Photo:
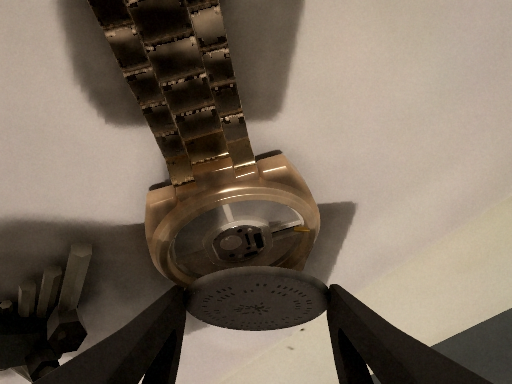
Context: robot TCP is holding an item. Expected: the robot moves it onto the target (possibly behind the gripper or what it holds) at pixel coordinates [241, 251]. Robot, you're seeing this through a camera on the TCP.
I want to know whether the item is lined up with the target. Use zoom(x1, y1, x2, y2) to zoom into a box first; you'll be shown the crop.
zoom(100, 74, 410, 384)
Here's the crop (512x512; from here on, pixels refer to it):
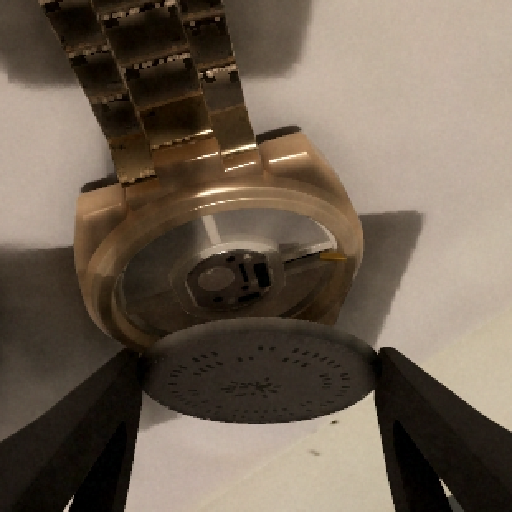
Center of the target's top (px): (233, 293)
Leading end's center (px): (259, 375)
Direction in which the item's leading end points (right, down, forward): [-0.01, -0.74, 0.67]
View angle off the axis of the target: 55°
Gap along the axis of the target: 6.3 mm
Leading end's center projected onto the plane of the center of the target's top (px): (252, 349)
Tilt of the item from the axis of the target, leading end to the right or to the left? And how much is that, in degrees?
Right, 13°
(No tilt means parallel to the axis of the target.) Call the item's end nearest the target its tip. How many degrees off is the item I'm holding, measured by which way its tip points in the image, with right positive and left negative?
13°
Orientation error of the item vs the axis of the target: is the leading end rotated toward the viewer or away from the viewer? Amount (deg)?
Toward, 2°
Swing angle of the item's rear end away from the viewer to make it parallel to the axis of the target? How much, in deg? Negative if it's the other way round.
-2
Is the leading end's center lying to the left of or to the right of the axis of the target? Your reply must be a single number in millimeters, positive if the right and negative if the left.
1.1
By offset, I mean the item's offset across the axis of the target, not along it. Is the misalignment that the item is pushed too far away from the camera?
Yes
